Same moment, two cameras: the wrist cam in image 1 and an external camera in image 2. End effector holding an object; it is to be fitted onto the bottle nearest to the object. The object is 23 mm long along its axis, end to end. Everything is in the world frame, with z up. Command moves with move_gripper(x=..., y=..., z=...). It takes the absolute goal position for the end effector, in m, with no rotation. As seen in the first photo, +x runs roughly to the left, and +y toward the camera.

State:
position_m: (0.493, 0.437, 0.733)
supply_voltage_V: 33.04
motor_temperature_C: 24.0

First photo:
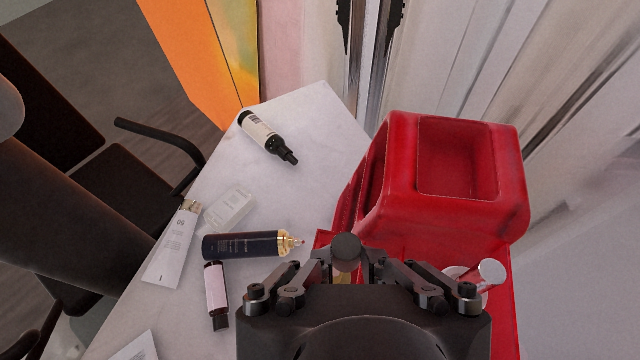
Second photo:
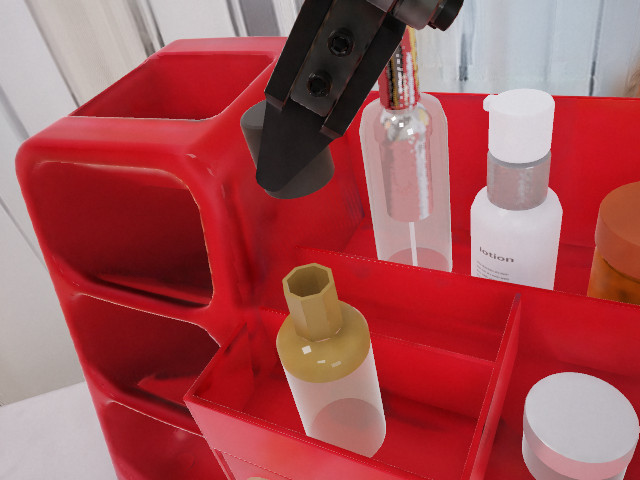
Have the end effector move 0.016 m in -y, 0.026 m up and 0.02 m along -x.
move_gripper(x=0.473, y=0.421, z=0.759)
